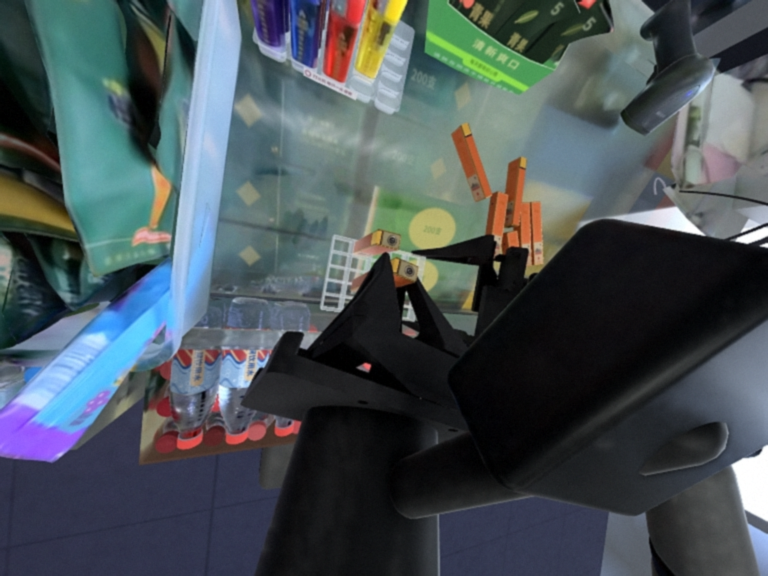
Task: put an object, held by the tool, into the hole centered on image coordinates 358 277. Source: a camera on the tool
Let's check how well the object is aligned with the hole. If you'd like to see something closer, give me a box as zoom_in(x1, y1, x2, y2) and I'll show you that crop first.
zoom_in(310, 250, 410, 350)
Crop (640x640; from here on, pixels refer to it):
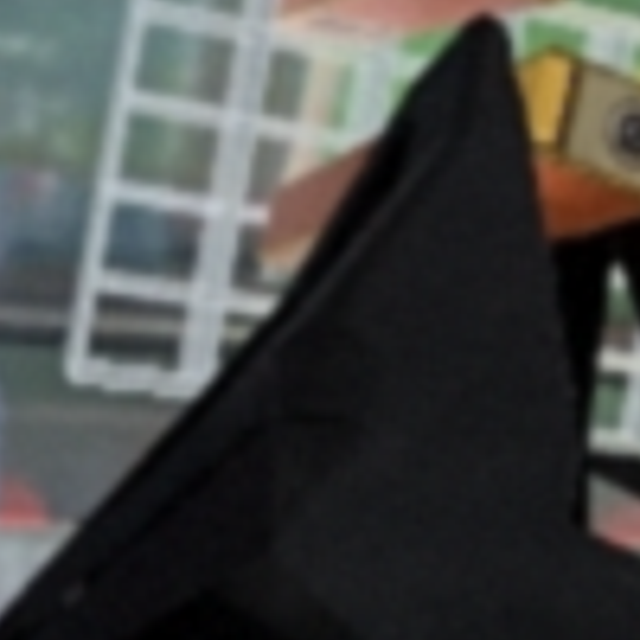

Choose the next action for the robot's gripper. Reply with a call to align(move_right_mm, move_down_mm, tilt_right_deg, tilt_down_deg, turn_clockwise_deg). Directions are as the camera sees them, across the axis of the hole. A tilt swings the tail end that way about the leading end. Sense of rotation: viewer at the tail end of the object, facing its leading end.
align(1.1, -9.1, -7, 11, -9)
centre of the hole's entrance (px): (310, 178)
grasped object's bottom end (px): (320, 242)
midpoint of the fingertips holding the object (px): (534, 91)
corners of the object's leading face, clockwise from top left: (274, 186), (383, 225), (365, 298), (253, 260)
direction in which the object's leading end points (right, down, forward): [-0.44, 0.14, 0.89]
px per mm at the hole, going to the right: 6.5
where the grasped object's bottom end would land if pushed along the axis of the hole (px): (303, 238)
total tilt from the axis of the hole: 13°
